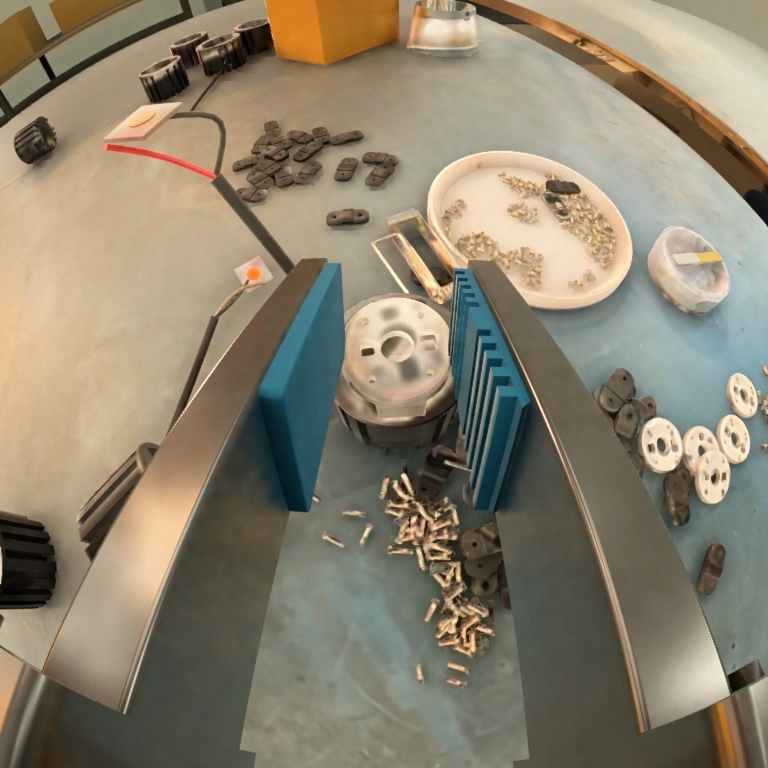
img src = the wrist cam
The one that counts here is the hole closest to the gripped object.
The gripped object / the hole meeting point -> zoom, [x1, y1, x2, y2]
[220, 120, 670, 570]
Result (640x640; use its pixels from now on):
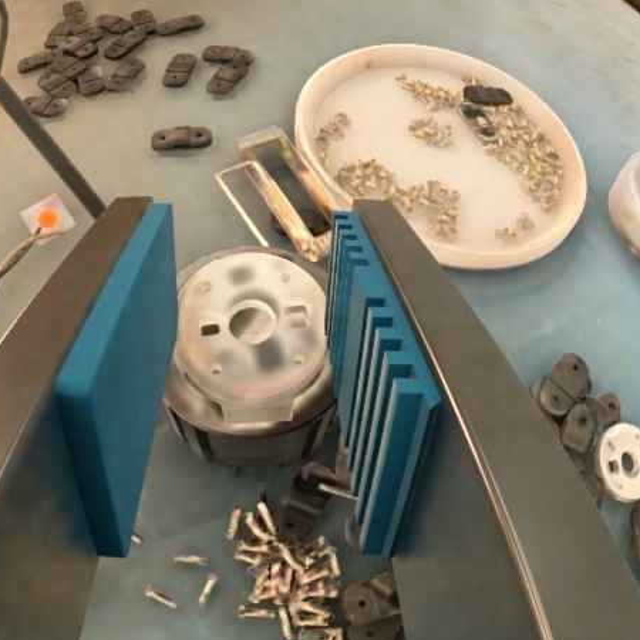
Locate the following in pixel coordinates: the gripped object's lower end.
(251, 328)
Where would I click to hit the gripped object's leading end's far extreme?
(250, 259)
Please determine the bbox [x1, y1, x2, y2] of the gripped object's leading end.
[172, 260, 330, 405]
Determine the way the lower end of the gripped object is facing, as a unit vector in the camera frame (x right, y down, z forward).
[0.03, 0.32, 0.95]
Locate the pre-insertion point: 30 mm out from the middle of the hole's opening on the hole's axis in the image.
(250, 259)
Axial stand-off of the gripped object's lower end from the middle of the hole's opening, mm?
35.5 mm
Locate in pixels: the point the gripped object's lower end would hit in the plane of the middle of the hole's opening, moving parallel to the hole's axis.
(252, 402)
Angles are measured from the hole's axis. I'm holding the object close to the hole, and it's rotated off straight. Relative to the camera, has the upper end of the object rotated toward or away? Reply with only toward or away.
toward
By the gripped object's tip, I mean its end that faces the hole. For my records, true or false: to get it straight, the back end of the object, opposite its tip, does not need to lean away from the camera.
False
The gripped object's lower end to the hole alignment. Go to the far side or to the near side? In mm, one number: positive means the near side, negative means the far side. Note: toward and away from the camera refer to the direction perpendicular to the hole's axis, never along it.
-17.2
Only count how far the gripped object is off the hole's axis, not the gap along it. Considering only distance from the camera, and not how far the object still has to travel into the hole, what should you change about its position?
Move it farther from the camera
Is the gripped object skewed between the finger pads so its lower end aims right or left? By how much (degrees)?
right, 0.1°
